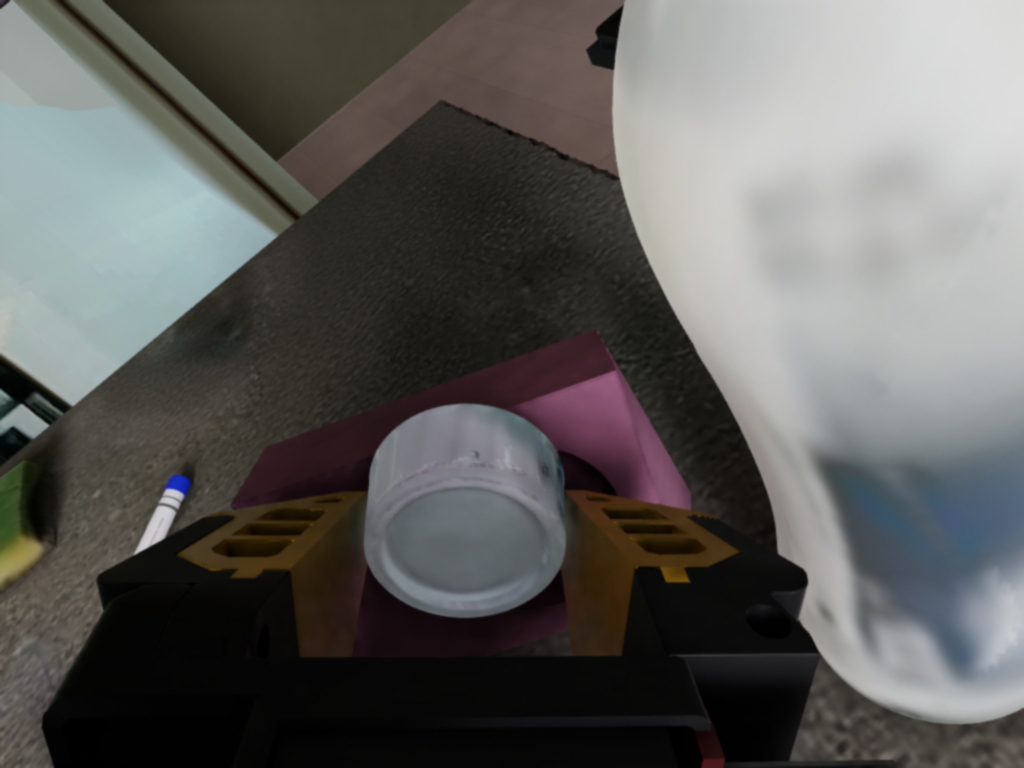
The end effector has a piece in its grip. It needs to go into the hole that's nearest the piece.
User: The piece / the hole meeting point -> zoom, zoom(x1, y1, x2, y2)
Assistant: zoom(210, 130, 710, 630)
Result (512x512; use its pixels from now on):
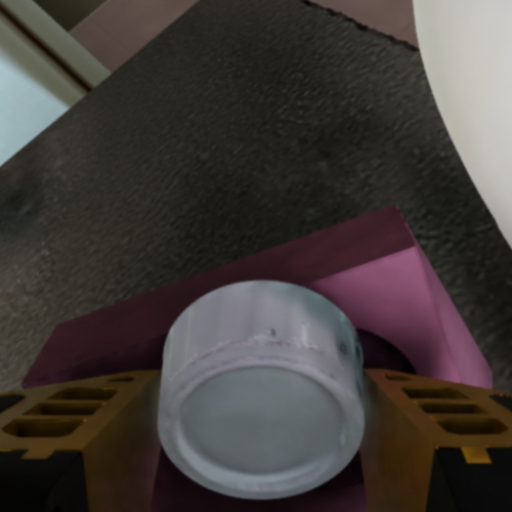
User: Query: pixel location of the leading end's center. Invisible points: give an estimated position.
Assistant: (263,361)
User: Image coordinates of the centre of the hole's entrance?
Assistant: (325,411)
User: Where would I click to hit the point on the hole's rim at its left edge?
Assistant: (226,416)
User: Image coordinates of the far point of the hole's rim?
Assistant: (327,490)
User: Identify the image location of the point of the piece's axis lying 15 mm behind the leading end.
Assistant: (262,406)
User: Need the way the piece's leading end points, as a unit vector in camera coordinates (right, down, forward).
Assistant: [-0.03, -0.53, 0.85]
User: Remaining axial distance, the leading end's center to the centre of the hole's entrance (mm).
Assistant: 6.8 mm
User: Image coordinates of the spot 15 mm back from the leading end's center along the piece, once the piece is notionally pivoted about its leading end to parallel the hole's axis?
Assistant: (262,397)
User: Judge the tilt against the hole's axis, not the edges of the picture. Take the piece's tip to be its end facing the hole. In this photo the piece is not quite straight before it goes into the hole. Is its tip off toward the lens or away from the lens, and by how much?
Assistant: Toward the lens, 9°
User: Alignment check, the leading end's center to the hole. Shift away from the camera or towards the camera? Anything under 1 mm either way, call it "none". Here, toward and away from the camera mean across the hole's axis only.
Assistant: Away
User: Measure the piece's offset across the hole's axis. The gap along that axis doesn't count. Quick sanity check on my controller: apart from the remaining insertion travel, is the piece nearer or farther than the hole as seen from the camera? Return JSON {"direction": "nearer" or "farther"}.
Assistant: {"direction": "nearer"}
